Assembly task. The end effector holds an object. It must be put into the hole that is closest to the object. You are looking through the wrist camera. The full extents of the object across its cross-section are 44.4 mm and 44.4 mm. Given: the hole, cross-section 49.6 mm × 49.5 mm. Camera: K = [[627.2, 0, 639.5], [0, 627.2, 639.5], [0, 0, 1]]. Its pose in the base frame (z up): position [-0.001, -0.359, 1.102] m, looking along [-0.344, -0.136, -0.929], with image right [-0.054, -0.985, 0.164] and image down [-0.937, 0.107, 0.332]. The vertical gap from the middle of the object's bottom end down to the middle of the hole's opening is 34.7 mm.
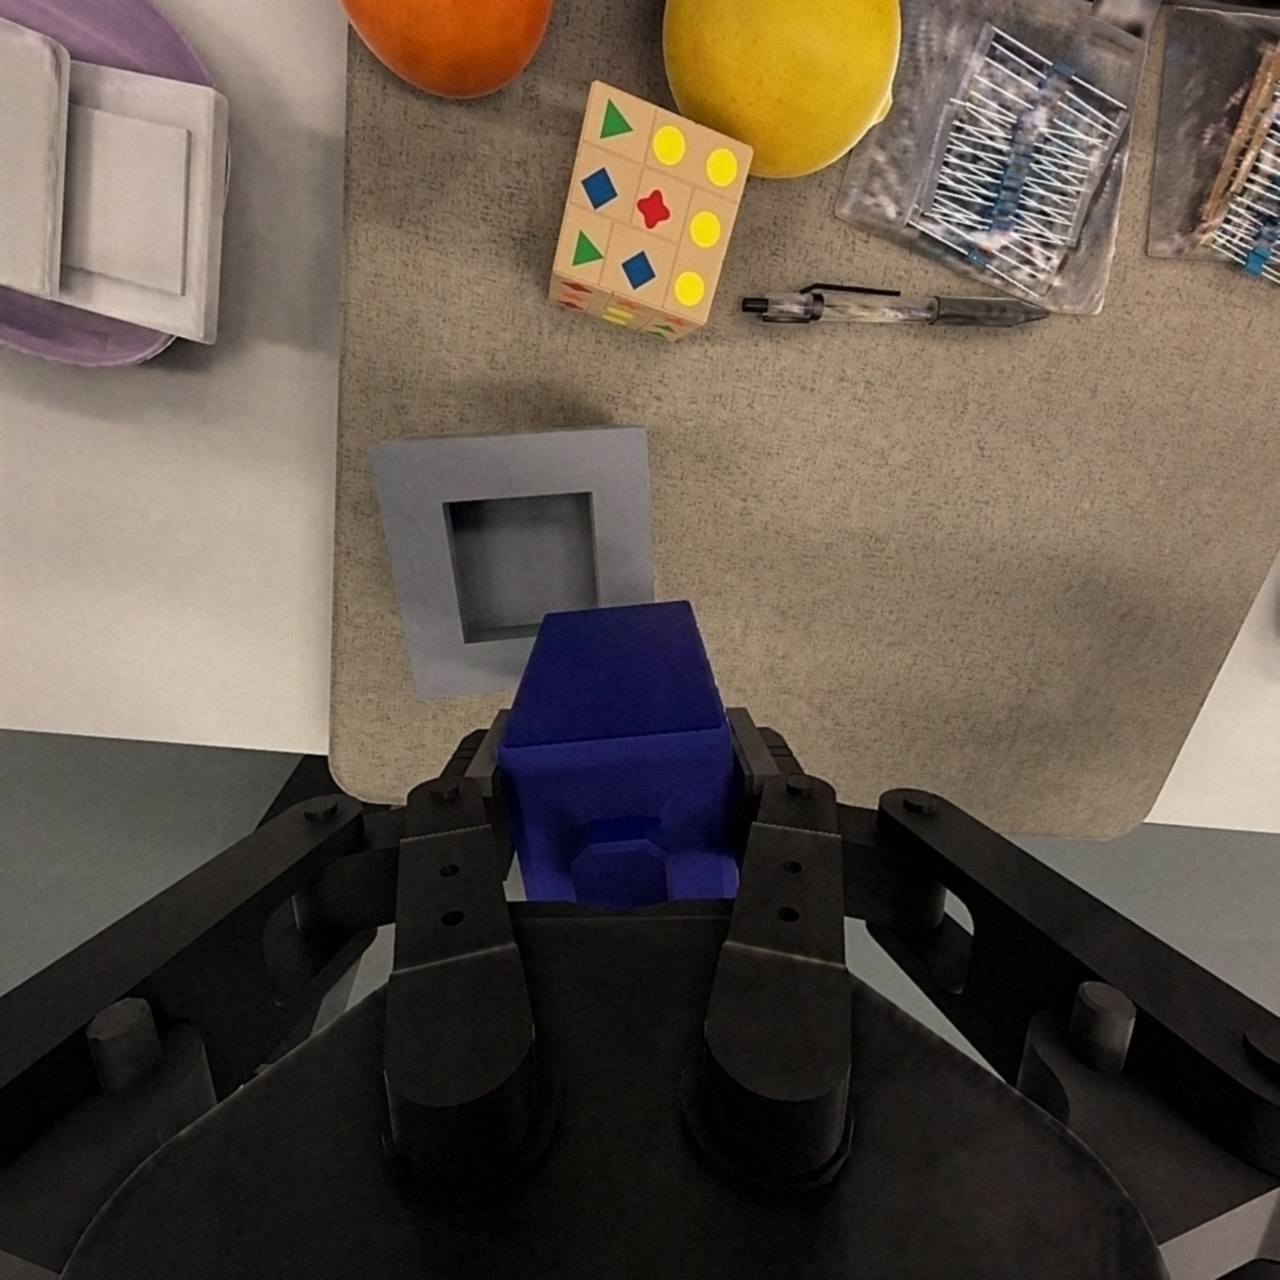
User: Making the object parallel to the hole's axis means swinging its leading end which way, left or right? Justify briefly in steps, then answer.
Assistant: Leading end at (624, 672)
50 mm back along its center line: (624, 758)
If it were straight, that would be at (653, 752)
The difference has a component of 29.9 px left
At about 4.18 px/mm, that's 29.9 / 4.18 = 7.2 mm
Its tail end leans asin(7.2 / 50) = 8° that way, so its leading end points right
So: Left
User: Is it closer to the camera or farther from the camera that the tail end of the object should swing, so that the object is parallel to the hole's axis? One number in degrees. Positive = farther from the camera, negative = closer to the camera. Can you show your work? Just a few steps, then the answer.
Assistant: If it were straight, the object would be seen about 24° from end-on
It's seen about 24° from end-on
Its tail end leans 24 - 24 = 0°
So: 0
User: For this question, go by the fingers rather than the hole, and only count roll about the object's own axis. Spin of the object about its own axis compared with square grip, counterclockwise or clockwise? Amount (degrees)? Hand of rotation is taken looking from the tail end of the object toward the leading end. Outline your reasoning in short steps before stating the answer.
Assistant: Across its leading end, its midline runs from (553, 679) to (694, 665)
Square in the fingers, that would run from (553, 673) to (695, 672)
So it's rolled about 6° counterclockwise
So: Counterclockwise, 6°
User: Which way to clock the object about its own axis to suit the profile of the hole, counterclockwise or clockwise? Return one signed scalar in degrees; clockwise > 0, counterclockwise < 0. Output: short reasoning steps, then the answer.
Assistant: Across its leading end, its midline runs from (553, 679) to (694, 665)
Matched to the hole, that would run from (553, 676) to (695, 668)
So it's rolled about 2° counterclockwise
So: 2
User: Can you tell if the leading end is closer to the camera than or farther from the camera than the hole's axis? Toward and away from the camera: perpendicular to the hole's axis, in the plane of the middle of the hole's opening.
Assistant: Farther
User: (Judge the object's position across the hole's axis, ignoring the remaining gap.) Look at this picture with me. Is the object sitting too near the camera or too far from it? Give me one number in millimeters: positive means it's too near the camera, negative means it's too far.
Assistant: -30.5 mm
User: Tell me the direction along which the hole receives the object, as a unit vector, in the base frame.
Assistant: [0.00, 0.00, -1.00]
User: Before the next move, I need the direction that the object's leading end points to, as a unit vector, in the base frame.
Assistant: [0.02, -0.14, -0.99]
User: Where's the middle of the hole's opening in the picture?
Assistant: (526, 569)
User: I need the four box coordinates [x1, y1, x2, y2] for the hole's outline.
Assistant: [440, 490, 603, 644]
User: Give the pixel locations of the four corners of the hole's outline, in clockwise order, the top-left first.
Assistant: (440, 502), (592, 490), (603, 629), (463, 644)
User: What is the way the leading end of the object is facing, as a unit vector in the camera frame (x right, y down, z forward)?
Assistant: [-0.02, -0.36, 0.93]
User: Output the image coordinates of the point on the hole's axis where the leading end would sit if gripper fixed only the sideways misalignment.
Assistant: (526, 596)
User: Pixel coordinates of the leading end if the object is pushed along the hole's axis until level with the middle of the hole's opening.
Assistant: (610, 636)
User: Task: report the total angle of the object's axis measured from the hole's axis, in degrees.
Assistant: 8°
